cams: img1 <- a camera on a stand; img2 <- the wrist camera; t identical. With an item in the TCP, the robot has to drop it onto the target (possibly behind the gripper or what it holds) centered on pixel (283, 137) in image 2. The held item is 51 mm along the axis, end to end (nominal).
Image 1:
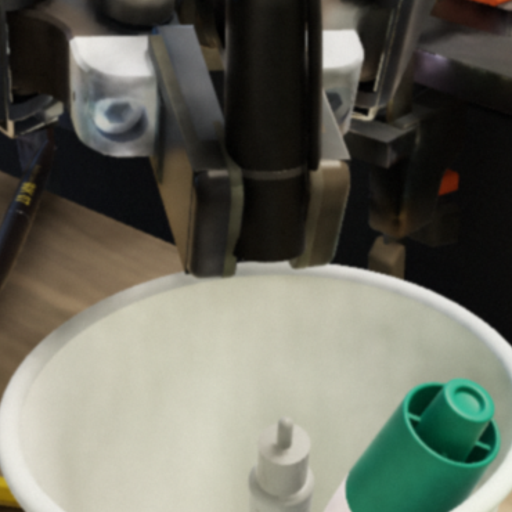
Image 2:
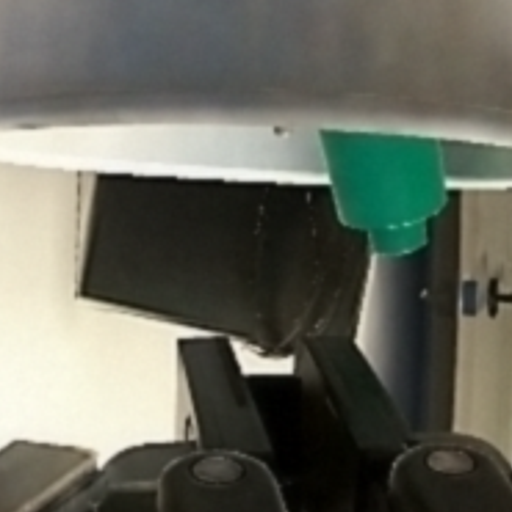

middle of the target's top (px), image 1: (285, 418)
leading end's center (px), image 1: (266, 246)
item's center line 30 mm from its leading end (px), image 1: (266, 50)
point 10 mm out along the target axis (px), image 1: (285, 369)
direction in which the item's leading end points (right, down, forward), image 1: [-0.08, 0.87, 0.48]
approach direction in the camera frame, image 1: [-0.06, 0.83, 0.55]
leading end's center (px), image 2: (260, 375)
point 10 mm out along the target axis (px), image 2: (281, 210)
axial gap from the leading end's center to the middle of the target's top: 32 mm
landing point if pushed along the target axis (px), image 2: (267, 135)
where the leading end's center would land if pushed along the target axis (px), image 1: (270, 416)

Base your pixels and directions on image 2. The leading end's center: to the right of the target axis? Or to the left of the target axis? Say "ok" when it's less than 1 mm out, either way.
left

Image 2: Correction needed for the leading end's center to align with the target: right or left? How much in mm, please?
right, 2 mm

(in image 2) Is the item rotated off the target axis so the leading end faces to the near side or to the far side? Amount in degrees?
far side, 4 deg

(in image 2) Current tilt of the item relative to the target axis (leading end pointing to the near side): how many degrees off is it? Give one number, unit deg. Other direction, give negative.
-4

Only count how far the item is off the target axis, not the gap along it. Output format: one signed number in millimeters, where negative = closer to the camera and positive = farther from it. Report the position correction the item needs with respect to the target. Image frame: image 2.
2

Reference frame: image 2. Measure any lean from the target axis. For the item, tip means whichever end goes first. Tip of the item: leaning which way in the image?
Left

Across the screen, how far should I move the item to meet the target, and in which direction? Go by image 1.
3 mm to the right

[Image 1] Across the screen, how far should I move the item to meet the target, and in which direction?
3 mm to the right
